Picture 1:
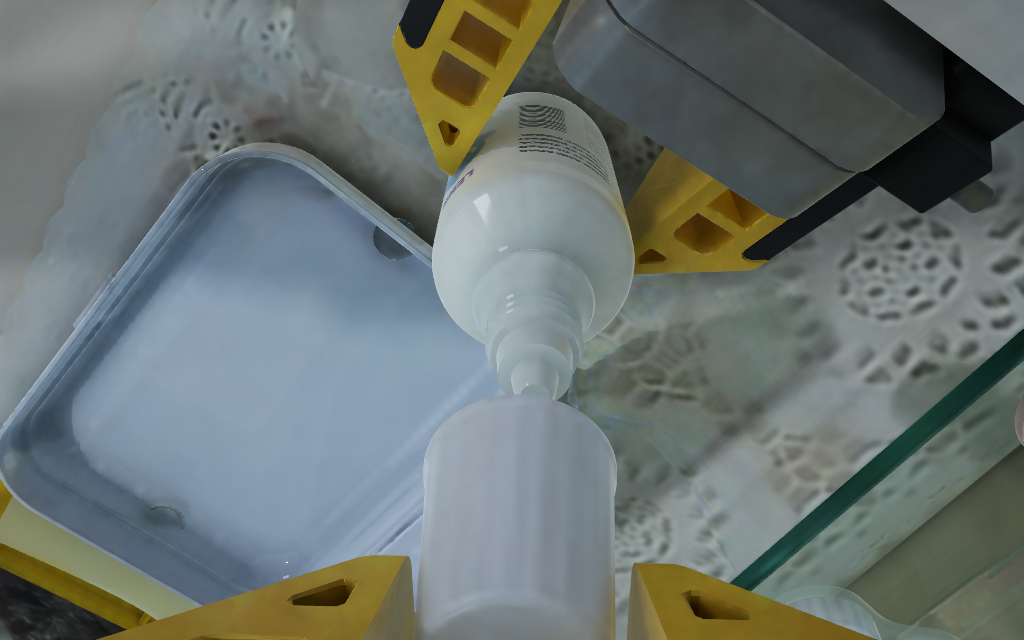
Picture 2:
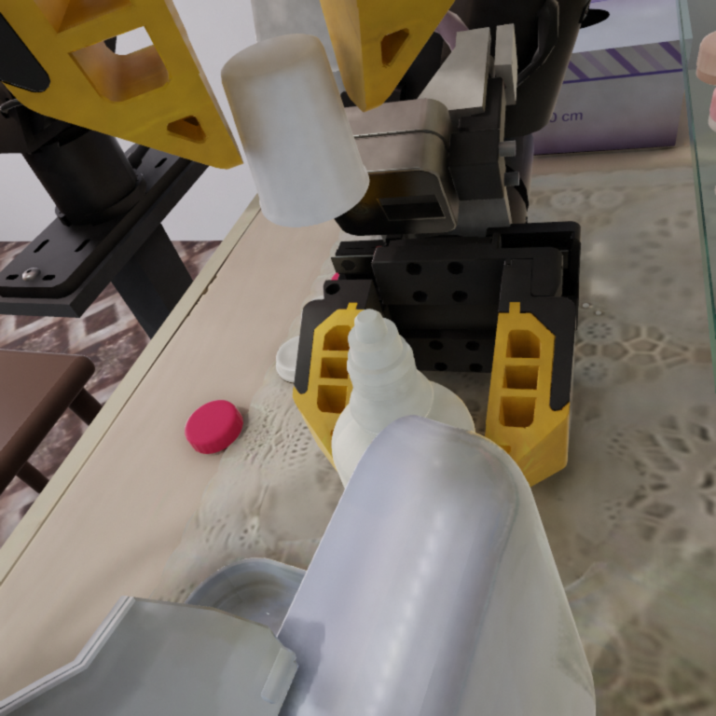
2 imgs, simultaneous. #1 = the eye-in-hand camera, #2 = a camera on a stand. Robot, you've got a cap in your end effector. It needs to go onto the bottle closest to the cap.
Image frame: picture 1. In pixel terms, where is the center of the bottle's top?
(535, 396)
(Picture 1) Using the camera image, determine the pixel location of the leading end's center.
(520, 471)
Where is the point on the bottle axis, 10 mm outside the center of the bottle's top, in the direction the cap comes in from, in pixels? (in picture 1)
(534, 432)
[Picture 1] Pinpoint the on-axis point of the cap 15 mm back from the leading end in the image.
(517, 556)
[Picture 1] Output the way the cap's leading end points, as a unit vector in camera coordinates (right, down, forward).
[0.03, -0.49, 0.87]
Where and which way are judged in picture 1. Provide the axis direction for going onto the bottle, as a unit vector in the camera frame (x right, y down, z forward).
[0.03, -0.48, 0.88]
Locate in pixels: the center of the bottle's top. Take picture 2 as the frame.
(366, 315)
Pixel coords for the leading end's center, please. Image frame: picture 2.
(315, 194)
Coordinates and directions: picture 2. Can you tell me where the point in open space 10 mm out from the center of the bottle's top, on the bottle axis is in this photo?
(357, 284)
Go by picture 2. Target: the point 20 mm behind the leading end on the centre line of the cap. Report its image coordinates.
(286, 107)
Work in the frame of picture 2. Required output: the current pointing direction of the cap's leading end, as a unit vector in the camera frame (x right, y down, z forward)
[0.23, 0.67, 0.70]
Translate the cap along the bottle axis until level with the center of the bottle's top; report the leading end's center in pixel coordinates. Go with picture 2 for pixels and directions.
(349, 298)
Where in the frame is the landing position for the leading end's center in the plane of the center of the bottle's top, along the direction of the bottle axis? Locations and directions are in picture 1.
(523, 350)
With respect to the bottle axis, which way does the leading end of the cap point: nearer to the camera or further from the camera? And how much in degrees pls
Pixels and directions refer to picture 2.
1.0° further
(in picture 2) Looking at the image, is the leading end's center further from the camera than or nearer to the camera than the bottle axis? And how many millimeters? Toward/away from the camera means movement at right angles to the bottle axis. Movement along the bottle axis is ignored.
9 mm further
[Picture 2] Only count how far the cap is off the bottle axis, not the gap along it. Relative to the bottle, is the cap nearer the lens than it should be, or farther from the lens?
Farther
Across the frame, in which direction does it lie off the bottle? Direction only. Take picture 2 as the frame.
left
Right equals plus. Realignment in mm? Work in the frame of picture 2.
3 mm
